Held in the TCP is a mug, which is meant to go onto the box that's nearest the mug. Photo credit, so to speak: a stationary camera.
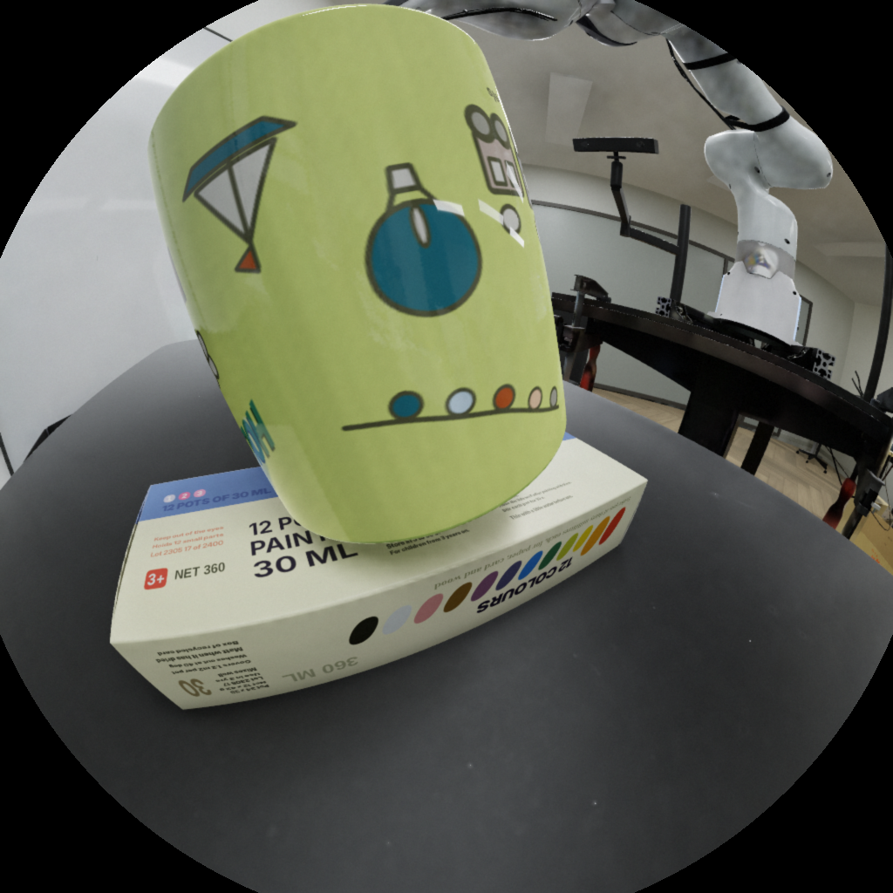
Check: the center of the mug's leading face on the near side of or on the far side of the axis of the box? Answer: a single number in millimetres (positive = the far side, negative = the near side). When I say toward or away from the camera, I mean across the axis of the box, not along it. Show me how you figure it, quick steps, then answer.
Lower end at [416, 432], box at [419, 489]
Gap along the axis ≈ 24.8 mm
Pushed straight on, it lands at [412, 500]
Its miss has a component of 11.6 px to the near side
Scale that way ≈ 1.68 px/mm
Offset = 11.6 / 1.68 = 6.9 mm
Answer: -6.9
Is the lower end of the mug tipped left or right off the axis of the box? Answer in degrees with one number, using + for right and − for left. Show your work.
Lower end at [416, 432]
50 mm back along its center line: [361, 263]
If it were straight, that would be at [432, 255]
The difference has a component of 67.9 px left
At about 3.95 px/mm, that's 67.9 / 3.95 = 17.2 mm
Its upper end leans asin(17.2 / 50) = 20° that way, so its lower end points right
Answer: 20
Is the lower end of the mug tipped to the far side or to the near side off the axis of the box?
Far side
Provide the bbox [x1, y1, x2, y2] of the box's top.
[104, 420, 649, 643]
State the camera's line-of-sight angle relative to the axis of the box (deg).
56°
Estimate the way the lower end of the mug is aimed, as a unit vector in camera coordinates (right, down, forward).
[0.24, 0.82, 0.52]
